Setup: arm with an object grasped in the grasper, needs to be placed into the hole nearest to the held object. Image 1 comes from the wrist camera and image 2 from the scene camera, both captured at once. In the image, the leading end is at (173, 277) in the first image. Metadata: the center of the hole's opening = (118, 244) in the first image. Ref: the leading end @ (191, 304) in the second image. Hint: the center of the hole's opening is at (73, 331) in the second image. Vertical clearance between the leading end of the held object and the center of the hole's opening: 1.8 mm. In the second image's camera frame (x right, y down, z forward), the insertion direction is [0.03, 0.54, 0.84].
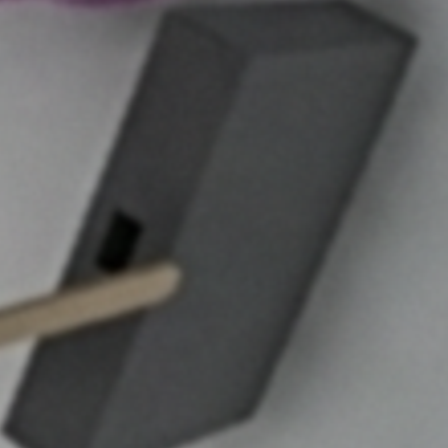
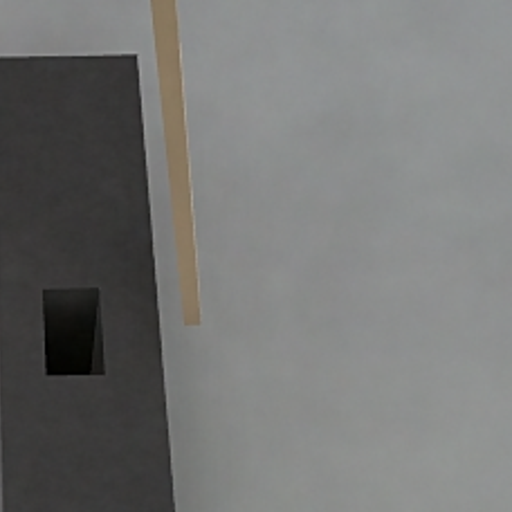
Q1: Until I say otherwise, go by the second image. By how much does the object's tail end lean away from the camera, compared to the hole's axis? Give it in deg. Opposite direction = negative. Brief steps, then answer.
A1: If it were straight, the object would be seen about 31° from end-on
It's seen about 21° from end-on
Its tail end leans 31 - 21 = 10° nearer to the camera, so its leading end points further from the camera
Final answer: -10
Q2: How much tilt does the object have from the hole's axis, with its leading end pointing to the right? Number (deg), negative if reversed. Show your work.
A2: Leading end at (191, 304)
30 mm back along its center line: (176, 135)
If it were straight, that would be at (237, 69)
The difference has a component of 51.7 px to the left
At about 15.64 px/mm, that's 51.7 / 15.64 = 3.3 mm
Its tail end leans asin(3.3 / 30) = 6° that way, so its leading end points to the right
Final answer: 6
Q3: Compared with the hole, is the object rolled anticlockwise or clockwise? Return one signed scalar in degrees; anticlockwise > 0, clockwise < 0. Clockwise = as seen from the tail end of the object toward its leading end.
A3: -2
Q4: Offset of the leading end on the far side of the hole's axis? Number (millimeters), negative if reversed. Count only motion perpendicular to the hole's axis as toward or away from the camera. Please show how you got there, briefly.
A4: The second image: leading end at (191, 304), hole at (73, 331)
The first image: leading end at (173, 277), hole at (118, 244)
Let g be the gap along the axis, d the offset away from the second image's camera, and s the offset to the right in the second image
s ≈ 9.0 mm
In the second image it looks 3.0 mm out along the axis: 0.5 g + 0.87 d - 0.06 s = 3.0
In the first image it looks -5.4 mm out along the axis: 0.59 g - 0.63 d - 0.5 s = -5.4
Solving: g = 1.7 mm, d = 3.1 mm
Final answer: 3.1
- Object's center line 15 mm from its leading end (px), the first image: (79, 305)
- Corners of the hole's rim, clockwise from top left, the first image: (115, 206), (144, 225), (121, 283), (92, 263)
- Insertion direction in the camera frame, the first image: [0.63, -0.03, 0.78]
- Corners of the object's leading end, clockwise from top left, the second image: (182, 277), (198, 276), (201, 331), (184, 332)
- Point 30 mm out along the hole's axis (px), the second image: (92, 104)
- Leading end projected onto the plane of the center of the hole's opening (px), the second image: (189, 315)
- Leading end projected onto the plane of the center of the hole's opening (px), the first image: (182, 274)
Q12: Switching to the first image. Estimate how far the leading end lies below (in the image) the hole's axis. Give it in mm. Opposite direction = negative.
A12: 5.3
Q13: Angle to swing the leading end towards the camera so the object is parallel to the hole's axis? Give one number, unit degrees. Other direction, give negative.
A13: -12
